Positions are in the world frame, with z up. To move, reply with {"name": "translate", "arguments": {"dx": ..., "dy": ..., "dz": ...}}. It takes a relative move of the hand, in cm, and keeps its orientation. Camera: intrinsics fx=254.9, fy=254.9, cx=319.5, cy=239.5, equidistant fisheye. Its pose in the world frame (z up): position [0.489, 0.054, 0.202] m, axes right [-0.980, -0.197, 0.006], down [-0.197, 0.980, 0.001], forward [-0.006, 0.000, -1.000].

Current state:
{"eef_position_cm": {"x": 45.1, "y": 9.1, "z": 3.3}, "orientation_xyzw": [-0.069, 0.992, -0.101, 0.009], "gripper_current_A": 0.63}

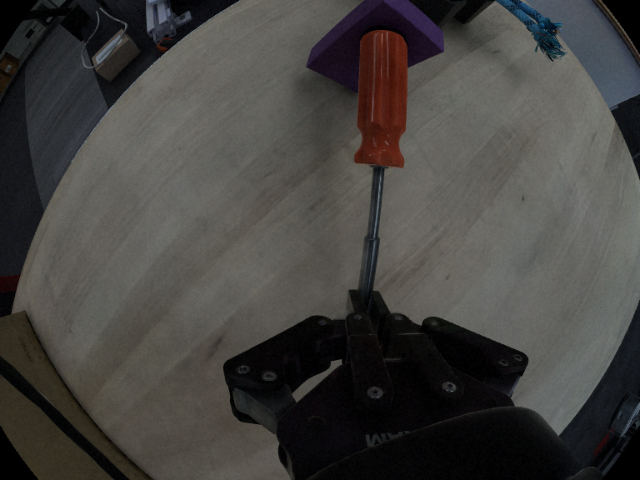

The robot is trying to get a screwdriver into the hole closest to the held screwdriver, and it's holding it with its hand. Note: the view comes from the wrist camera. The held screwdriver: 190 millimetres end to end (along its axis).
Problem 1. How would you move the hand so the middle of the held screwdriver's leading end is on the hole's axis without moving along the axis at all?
{"name": "translate", "arguments": {"dx": -0.1, "dy": 0.0, "dz": -0.8}}
